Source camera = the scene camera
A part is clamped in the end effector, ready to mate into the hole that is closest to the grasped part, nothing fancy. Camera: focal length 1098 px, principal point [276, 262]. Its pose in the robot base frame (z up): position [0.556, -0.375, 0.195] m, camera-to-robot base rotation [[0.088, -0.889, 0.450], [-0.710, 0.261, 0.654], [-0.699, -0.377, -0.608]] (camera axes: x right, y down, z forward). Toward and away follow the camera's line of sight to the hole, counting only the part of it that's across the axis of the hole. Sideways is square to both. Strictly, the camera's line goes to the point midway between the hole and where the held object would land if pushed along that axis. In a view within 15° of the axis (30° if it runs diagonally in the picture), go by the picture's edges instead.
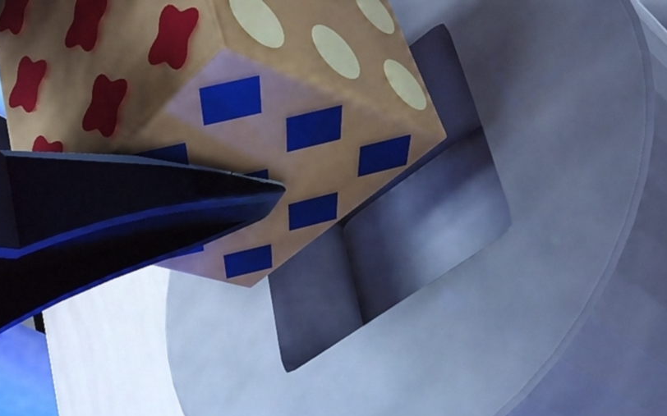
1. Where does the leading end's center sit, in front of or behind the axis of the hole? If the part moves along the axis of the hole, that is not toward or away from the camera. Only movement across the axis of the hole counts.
Behind
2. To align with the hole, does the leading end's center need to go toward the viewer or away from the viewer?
Toward
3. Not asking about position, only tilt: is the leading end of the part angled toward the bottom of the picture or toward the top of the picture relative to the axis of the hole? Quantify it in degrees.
Up, 8.9°
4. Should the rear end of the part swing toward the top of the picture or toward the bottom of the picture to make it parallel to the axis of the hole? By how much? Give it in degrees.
Up, 8.9°
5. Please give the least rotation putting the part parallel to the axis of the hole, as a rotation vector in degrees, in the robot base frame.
[0, 12, 0]
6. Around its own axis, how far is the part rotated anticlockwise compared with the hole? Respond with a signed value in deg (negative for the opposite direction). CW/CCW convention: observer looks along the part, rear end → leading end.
-0.9
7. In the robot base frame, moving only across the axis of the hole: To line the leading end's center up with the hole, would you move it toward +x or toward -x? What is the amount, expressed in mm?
-x, 14.5 mm
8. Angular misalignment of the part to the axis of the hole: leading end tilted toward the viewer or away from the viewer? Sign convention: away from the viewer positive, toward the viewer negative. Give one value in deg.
8.7
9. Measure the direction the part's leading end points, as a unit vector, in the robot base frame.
[0.21, 0.01, -0.98]
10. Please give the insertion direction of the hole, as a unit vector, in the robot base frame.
[0.00, 0.00, -1.00]
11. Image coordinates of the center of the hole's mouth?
[365, 194]
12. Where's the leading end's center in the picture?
[306, 111]
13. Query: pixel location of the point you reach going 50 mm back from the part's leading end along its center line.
[119, 36]
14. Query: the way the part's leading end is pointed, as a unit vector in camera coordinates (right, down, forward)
[0.70, 0.18, 0.69]
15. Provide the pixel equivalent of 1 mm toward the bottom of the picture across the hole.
4.7
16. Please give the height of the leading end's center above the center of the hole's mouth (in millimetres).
15.4 mm
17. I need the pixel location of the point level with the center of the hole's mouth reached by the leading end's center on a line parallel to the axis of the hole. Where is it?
[354, 143]
